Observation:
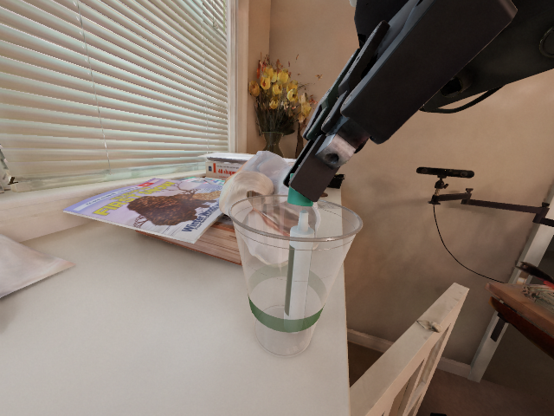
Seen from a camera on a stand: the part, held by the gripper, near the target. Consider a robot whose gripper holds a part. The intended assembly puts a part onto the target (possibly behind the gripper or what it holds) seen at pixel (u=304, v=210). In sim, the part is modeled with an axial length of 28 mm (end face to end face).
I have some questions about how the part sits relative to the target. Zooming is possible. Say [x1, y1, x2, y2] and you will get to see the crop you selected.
[240, 170, 340, 270]
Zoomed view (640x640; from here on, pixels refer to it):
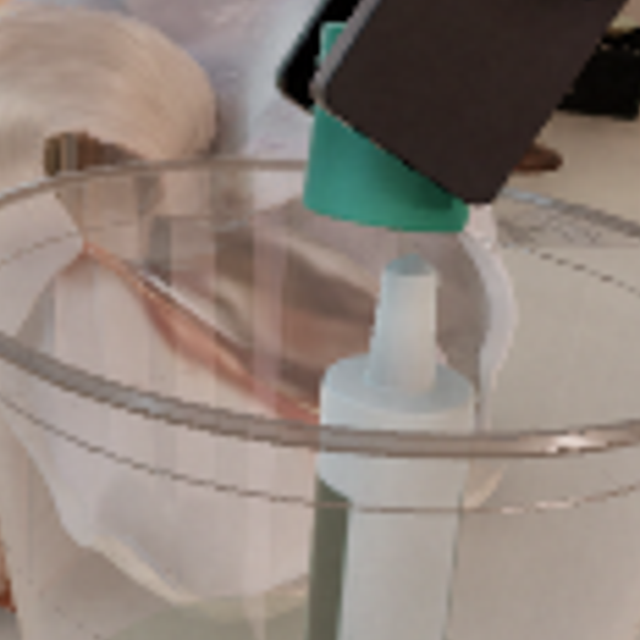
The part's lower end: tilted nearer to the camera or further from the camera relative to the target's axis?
Nearer
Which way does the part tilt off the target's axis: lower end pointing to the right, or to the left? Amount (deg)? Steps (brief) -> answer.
Lower end at (382, 221)
10 mm back along its center line: (396, 132)
If it were straight, that would be at (391, 134)
The difference has a component of 4.7 px to the right
At about 9.1 px/mm, that's 4.7 / 9.1 = 0.5 mm
Its top leans asin(0.5 / 10) = 3° that way, so its lower end points to the left
Answer: Left, 3 degrees
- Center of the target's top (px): (412, 257)
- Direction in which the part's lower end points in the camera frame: [-0.14, 0.98, 0.13]
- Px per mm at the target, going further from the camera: 2.6
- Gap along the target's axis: 4.6 mm
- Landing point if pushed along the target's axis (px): (378, 259)
